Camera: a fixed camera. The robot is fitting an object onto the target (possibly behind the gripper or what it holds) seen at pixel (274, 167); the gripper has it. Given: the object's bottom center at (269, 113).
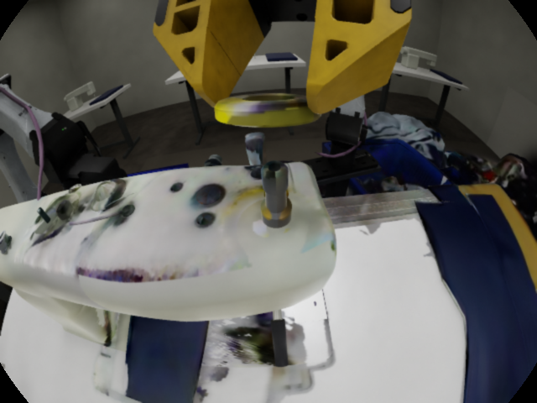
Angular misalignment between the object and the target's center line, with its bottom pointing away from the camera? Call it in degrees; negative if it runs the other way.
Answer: -10

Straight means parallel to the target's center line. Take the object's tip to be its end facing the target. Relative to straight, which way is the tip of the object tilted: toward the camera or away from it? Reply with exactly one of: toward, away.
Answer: toward

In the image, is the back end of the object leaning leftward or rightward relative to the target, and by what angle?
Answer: Rightward, 4°

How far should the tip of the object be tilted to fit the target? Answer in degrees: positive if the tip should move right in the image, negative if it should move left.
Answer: +4°

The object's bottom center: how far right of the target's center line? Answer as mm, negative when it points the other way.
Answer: 0
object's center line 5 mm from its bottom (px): (269, 99)
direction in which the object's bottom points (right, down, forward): [-0.01, 0.81, 0.59]
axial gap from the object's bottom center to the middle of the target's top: 24 mm
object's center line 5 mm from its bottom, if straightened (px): (268, 100)
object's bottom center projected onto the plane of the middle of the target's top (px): (273, 167)
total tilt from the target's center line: 11 degrees
